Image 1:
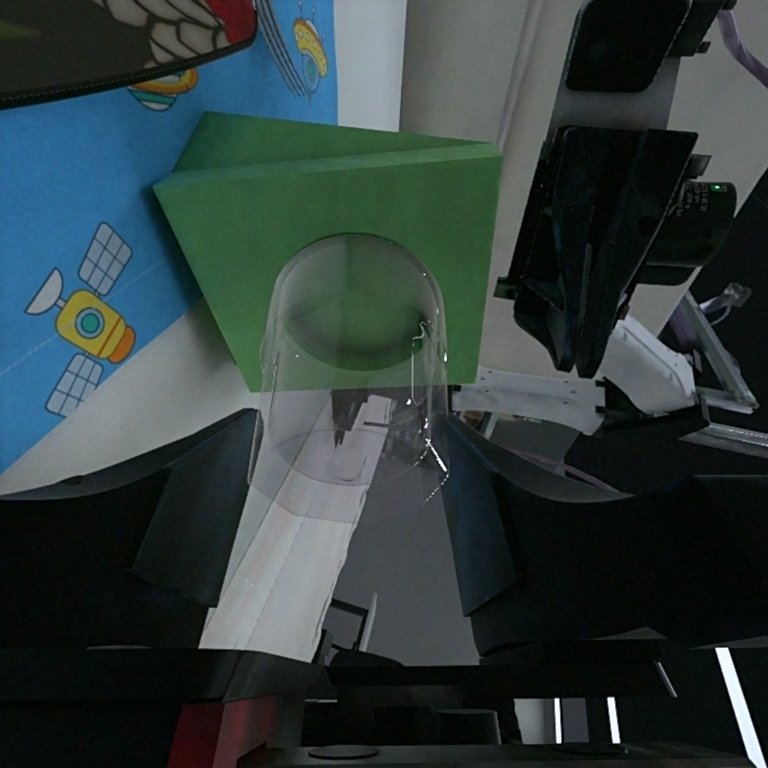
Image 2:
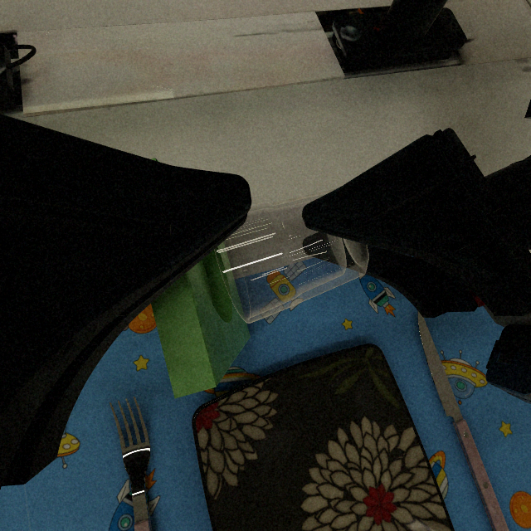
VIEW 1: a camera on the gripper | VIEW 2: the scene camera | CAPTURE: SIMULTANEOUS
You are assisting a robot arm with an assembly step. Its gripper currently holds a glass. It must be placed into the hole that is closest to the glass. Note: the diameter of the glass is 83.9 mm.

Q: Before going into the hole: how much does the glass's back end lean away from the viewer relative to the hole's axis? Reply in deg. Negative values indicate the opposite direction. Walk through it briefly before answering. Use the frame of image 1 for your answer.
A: If it were straight, the glass would be seen about 34° from end-on
It's seen about 35° from end-on
Its back end leans 35 - 34 = 1° away from the viewer, so its leading end points toward the viewer
Answer: 1
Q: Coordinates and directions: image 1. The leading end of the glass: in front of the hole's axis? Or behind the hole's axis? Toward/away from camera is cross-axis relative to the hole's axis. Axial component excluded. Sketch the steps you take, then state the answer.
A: Image 1: leading end at (358, 317), hole at (358, 311)
Image 2: leading end at (232, 268), hole at (214, 267)
Let g be the gap along the axis, d the offset away from image 1's camera, and s the offset to the right in image 1
s ≈ 0.6 mm
In image 1 it looks 2.8 mm out along the axis: 0.55 g + 0.83 d = 2.8
In image 2 it looks 12.5 mm out along the axis: 0.98 g + 0.08 d - 0.19 s = 12.5
Solving: g = 13.3 mm, d = -5.5 mm
Answer: In front
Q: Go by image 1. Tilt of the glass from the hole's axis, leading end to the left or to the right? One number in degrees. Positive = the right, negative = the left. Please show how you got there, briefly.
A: Leading end at (358, 317)
50 mm back along its center line: (353, 389)
If it were straight, that would be at (349, 388)
The difference has a component of 4.7 px to the right
At about 2.5 px/mm, that's 4.7 / 2.5 = 1.9 mm
Its back end leans asin(1.9 / 50) = 2° that way, so its leading end points to the left
Answer: -2
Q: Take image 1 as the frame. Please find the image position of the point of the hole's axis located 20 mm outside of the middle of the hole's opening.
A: (355, 334)
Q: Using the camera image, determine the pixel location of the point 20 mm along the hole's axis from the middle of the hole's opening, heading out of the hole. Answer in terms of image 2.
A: (239, 260)
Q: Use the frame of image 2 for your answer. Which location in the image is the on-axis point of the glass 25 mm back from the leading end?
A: (264, 258)
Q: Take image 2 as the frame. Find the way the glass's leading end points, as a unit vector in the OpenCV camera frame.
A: [-0.95, 0.30, 0.07]
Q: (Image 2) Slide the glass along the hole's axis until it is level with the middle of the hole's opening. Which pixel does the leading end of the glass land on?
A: (215, 274)
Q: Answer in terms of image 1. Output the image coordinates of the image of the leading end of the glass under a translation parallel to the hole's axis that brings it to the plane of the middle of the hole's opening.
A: (360, 303)
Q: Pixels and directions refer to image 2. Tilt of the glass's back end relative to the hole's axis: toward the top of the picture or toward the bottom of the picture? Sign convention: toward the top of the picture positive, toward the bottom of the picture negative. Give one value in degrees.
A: 1
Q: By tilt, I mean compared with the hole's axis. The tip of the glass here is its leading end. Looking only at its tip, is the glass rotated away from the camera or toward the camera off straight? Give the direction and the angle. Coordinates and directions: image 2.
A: Away from the camera, 2°
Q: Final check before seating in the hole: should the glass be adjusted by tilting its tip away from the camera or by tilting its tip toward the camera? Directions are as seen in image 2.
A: It should be adjusted by tilting its tip 2° toward the camera.
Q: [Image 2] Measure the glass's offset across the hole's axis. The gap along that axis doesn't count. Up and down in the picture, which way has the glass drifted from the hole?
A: Down
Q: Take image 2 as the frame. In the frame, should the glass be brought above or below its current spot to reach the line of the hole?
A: Above
